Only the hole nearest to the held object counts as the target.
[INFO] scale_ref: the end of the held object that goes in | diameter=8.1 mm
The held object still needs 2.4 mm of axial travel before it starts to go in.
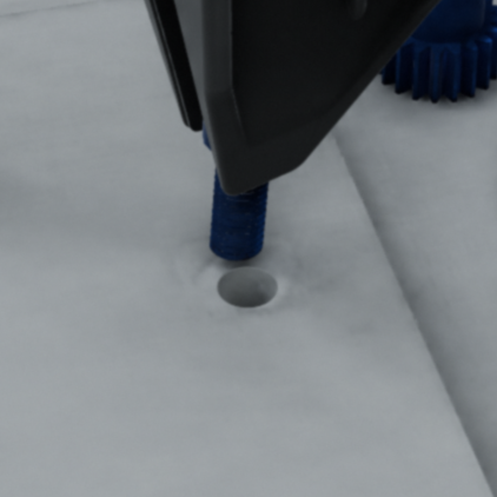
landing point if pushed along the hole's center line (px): [236, 256]
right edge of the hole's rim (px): [277, 286]
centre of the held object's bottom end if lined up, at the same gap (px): [247, 274]
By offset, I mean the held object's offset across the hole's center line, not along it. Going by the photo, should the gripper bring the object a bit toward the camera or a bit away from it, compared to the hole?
A bit toward the camera, 6.7 mm.
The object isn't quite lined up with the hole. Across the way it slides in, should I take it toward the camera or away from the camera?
toward
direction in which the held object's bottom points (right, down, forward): [-0.05, 0.78, 0.62]
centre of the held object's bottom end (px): [236, 244]
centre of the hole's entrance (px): [247, 286]
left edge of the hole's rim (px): [217, 286]
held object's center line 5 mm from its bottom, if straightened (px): [236, 220]
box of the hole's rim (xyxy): [217, 266, 277, 306]
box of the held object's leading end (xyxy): [209, 228, 262, 262]
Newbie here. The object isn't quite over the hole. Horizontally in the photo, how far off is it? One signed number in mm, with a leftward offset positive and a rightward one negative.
+1.7 mm
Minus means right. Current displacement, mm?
1.7 mm
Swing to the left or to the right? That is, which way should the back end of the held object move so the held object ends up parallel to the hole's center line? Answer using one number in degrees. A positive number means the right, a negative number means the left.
-4
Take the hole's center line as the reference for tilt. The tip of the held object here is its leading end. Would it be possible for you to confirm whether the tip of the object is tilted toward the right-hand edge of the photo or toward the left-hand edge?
It is tilted toward the left-hand edge.
